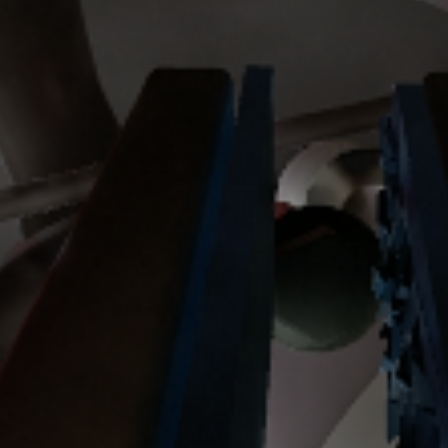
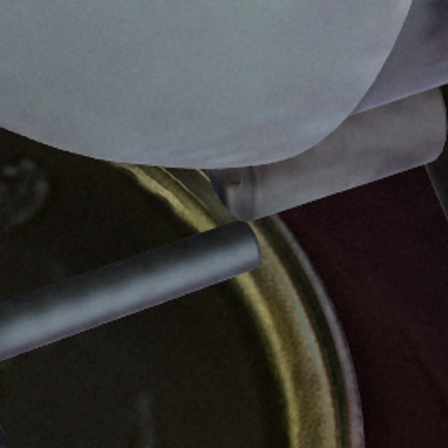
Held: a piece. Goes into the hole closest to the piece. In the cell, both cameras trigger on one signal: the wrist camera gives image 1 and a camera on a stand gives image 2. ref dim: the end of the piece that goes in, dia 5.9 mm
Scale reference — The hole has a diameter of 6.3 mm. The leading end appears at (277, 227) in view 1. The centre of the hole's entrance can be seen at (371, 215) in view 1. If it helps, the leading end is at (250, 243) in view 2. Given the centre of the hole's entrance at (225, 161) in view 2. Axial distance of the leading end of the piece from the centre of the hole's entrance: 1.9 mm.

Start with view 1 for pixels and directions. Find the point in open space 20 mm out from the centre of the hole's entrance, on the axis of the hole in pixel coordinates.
(408, 233)
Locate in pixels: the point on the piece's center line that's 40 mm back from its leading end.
(325, 291)
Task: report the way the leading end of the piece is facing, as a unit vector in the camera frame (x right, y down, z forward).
[-0.16, -0.16, 0.97]
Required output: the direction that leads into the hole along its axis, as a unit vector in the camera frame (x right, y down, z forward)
[-0.17, -0.13, 0.98]
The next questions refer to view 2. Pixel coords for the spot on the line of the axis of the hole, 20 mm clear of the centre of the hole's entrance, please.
(68, 212)
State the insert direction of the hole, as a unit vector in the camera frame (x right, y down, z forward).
[0.89, -0.31, 0.33]
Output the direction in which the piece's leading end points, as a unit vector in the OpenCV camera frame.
[0.88, -0.31, 0.36]
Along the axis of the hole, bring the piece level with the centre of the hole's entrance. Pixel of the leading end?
(264, 238)
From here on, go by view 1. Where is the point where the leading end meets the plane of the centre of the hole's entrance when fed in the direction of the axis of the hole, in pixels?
(275, 226)
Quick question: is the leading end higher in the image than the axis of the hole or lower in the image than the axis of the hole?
lower
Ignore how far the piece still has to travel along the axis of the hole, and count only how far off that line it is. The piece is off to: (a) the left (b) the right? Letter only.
a
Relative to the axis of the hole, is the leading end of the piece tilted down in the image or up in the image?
up
